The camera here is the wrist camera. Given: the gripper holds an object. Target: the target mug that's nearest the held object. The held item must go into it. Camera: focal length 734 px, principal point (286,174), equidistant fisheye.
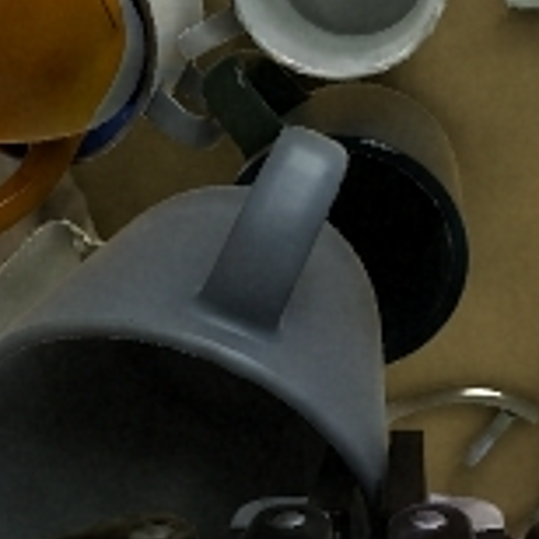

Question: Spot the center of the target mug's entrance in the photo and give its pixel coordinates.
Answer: (336,264)

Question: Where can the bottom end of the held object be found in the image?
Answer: (241,308)

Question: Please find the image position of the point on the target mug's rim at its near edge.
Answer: (375,156)

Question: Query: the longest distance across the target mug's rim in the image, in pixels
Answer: 235 px

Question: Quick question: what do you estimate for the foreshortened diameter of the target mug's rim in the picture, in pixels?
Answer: 210 px

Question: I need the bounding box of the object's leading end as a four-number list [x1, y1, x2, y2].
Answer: [116, 183, 375, 413]

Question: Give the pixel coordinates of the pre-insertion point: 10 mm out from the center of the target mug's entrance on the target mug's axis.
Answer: (333,276)

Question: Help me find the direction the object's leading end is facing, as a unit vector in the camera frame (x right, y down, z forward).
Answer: [0.15, -0.33, 0.93]

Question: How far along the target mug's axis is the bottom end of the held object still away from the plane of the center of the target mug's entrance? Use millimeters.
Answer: Hard to tell from this far: probably 52 to 80 mm. A closer look would settle it.

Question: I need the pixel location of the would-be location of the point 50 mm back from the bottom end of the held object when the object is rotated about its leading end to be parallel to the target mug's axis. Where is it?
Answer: (192,413)

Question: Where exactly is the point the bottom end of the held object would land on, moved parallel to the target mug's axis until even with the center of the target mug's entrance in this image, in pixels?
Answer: (279,226)

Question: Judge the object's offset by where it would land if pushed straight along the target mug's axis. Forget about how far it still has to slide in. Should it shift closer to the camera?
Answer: No

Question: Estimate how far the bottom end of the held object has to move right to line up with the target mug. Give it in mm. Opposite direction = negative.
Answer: +24.0

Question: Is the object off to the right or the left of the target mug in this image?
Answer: The left

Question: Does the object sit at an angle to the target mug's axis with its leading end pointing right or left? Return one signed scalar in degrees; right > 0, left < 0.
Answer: -1
